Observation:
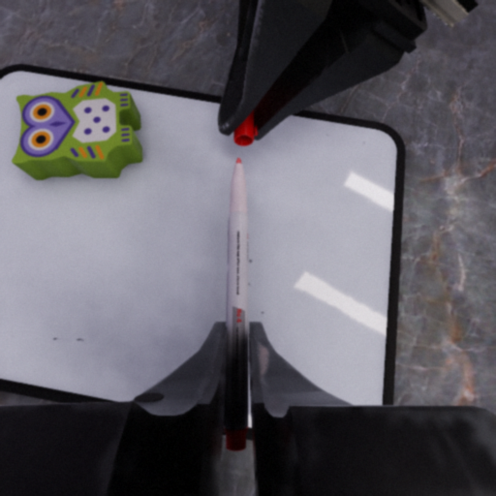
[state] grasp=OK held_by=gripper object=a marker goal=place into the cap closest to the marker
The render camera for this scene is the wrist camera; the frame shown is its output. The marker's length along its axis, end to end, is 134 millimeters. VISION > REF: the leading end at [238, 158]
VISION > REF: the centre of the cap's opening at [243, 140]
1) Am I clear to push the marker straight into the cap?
No. Swing the marker's rear end 2.5° away from the camera, pivoting on its leading end. Shift the marker 2.6 mm right and 3.6 mm towards the camera. Then push it straight in.
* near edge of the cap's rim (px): [243, 135]
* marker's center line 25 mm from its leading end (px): [238, 201]
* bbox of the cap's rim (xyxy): [235, 135, 252, 145]
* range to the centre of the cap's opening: 16.9 cm
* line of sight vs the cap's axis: 56.3°
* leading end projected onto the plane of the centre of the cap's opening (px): [238, 144]
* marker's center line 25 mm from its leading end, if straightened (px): [238, 202]
